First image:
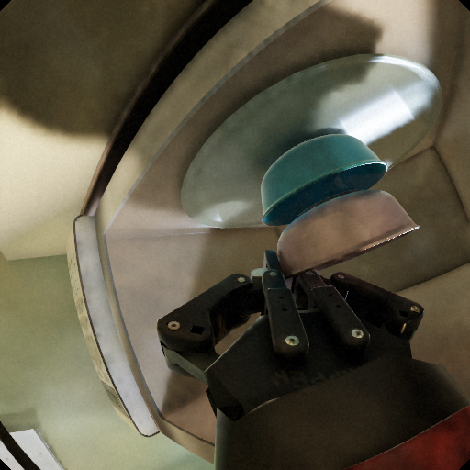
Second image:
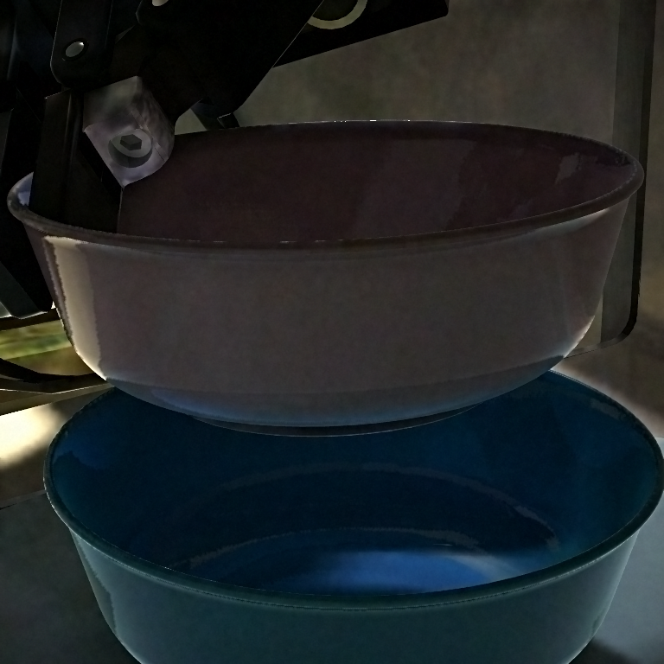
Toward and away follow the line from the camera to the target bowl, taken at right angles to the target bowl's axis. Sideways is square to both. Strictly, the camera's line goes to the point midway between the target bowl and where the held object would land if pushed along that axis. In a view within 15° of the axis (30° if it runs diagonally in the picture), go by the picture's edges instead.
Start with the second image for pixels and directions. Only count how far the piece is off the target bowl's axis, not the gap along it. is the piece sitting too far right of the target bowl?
no

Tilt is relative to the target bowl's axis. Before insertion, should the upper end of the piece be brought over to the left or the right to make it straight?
right

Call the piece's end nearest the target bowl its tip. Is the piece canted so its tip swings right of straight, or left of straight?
Right

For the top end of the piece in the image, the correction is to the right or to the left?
right

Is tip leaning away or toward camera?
toward

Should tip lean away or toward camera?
away

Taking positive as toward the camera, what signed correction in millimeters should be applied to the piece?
+8 mm

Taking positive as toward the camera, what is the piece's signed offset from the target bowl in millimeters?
-8 mm
